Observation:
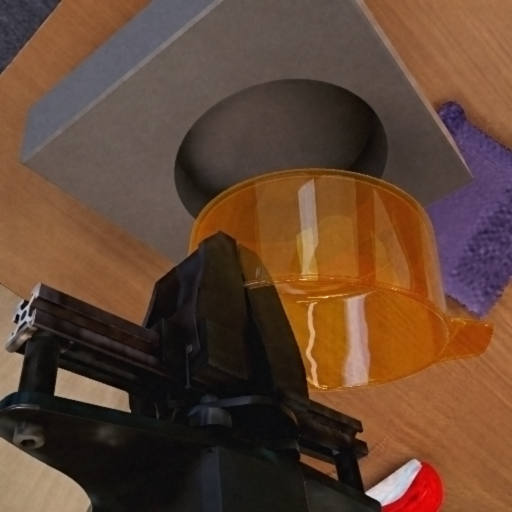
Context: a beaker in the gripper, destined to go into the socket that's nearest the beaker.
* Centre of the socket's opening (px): [282, 171]
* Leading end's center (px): [310, 240]
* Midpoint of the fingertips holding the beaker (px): [210, 263]
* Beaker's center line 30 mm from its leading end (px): [311, 320]
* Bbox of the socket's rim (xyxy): [174, 78, 387, 243]
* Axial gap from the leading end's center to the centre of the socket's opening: 40 mm
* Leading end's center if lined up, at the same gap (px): [300, 249]
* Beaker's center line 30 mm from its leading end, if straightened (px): [328, 312]
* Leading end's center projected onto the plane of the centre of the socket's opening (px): [290, 162]

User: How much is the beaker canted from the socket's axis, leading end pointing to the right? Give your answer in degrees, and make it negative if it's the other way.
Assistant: 11.1

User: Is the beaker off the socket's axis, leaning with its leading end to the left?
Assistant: No

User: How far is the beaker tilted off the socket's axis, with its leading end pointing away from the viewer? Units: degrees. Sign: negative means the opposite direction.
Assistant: -6.4

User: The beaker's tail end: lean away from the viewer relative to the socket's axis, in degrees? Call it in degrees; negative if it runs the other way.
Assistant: 6.4

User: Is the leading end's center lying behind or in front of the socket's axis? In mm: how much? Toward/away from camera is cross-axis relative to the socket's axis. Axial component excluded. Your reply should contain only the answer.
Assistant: In front, 3 mm

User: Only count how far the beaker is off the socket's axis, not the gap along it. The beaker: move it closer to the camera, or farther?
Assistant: Farther

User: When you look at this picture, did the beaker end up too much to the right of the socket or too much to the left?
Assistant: right
